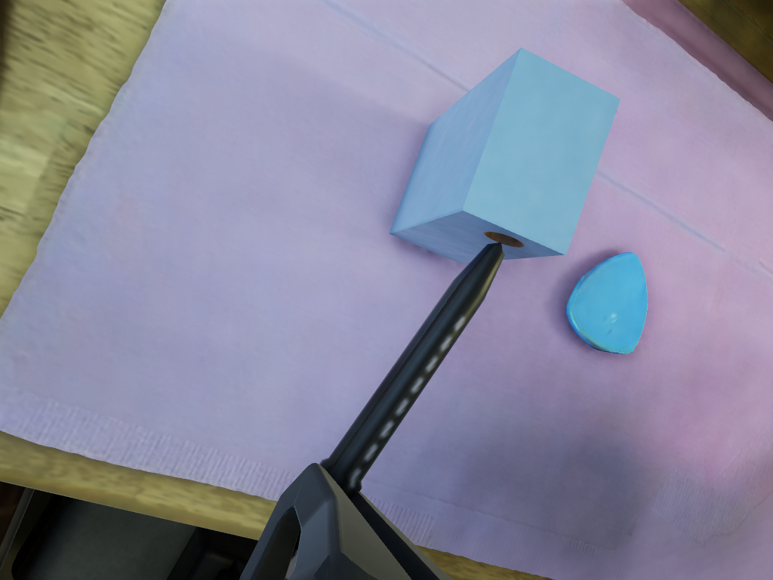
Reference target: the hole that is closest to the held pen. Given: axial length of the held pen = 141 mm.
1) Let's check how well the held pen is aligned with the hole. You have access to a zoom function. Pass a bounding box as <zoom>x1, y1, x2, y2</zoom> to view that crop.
<zoom>370, 210, 550, 390</zoom>
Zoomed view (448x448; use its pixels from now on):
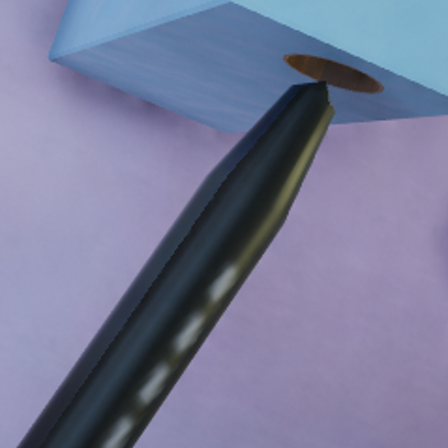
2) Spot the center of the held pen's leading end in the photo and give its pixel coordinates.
(326, 80)
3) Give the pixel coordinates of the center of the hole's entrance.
(333, 73)
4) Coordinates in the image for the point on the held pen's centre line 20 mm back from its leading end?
(228, 222)
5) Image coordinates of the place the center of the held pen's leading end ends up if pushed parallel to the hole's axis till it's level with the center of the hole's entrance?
(332, 61)
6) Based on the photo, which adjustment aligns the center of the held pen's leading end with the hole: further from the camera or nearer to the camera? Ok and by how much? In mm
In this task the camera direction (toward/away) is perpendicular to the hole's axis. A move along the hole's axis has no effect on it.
6 mm further
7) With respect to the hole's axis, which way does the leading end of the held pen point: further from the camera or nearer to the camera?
further
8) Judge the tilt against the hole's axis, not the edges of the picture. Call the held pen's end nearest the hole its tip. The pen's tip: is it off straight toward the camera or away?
Away, by 6°.
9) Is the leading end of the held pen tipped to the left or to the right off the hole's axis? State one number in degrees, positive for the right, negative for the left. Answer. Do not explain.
+14
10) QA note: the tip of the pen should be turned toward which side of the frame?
Left
